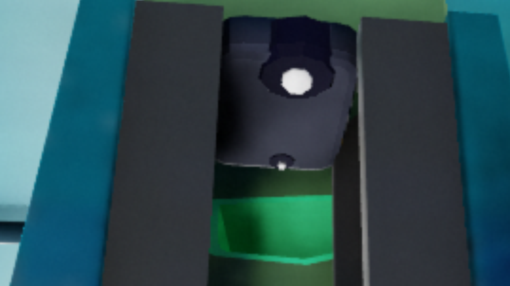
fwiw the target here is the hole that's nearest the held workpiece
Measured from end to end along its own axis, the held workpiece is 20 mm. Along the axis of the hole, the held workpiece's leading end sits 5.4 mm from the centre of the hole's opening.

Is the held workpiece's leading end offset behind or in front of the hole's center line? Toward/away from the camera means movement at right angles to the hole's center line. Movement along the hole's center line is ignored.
behind

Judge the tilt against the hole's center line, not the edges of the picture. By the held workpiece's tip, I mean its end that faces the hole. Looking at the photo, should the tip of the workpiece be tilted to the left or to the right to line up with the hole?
To the right.

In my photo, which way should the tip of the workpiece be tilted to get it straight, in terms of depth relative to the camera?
Toward the camera

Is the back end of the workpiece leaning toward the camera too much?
Yes
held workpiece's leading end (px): (270, 155)
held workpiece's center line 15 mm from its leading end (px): (286, 62)
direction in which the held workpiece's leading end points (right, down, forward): [-0.10, 0.63, 0.77]
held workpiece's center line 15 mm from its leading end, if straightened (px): (254, 58)
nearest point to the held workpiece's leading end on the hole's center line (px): (287, 199)
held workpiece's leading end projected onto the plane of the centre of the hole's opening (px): (275, 186)
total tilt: 11.0°
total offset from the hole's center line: 5 mm
